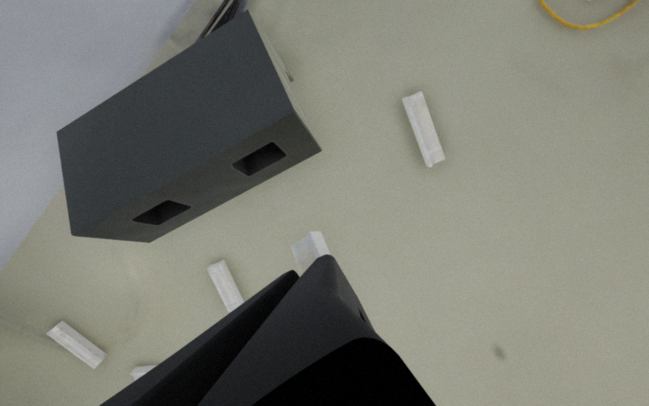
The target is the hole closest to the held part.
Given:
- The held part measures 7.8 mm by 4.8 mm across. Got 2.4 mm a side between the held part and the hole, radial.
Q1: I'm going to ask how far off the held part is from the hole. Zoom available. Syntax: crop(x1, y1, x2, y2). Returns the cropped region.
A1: crop(190, 120, 350, 280)
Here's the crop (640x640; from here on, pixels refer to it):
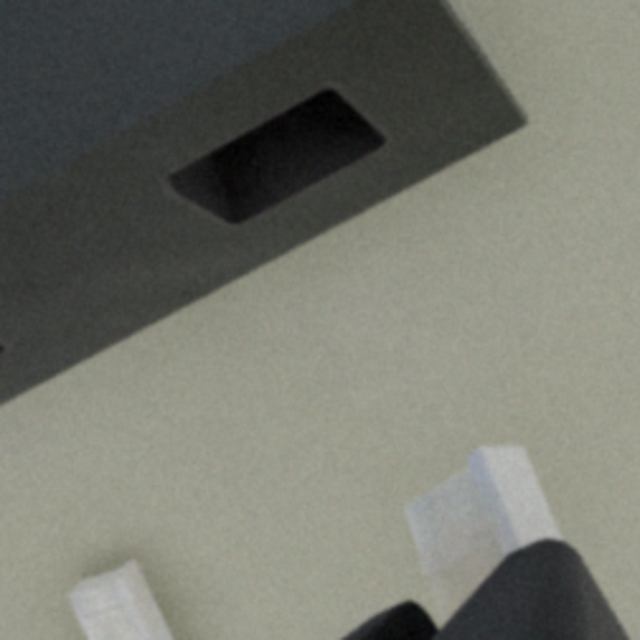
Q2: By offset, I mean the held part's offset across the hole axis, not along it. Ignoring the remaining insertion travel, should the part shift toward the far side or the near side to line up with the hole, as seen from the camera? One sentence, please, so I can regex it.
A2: It should shift toward the near side.
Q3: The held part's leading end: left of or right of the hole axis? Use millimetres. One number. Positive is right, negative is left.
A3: 3
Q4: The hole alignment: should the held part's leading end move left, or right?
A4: left
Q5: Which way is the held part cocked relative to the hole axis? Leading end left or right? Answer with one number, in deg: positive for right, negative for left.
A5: 1
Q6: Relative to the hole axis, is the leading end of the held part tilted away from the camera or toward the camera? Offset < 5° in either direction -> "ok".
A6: ok
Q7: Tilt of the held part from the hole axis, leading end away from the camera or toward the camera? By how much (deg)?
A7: 2° away
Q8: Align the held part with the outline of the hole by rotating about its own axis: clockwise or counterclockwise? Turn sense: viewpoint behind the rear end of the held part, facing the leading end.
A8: clockwise
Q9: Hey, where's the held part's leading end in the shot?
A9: (458, 471)
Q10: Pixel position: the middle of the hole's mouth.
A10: (279, 161)
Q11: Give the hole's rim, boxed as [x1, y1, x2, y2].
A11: [157, 86, 390, 226]
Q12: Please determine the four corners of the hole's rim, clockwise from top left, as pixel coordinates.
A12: (157, 181), (330, 86), (390, 142), (235, 226)
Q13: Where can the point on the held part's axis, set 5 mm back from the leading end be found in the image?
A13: (487, 545)
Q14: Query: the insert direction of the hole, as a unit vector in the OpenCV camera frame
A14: [-0.39, -0.87, 0.30]
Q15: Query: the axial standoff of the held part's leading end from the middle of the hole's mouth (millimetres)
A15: 23
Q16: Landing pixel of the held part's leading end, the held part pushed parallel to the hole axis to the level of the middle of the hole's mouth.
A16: (335, 171)
